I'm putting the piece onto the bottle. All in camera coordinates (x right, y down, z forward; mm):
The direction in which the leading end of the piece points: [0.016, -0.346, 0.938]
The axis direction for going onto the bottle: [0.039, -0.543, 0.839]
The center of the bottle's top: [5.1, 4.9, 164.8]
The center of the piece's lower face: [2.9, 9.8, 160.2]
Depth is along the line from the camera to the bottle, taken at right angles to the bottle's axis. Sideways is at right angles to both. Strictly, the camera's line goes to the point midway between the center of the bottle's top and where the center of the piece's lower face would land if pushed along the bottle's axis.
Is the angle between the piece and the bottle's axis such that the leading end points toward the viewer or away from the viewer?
away
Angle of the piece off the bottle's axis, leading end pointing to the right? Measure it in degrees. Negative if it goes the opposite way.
-1.1
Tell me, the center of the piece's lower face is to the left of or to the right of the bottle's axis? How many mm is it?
1.9 mm left
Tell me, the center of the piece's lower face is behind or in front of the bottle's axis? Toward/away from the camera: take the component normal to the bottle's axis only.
behind
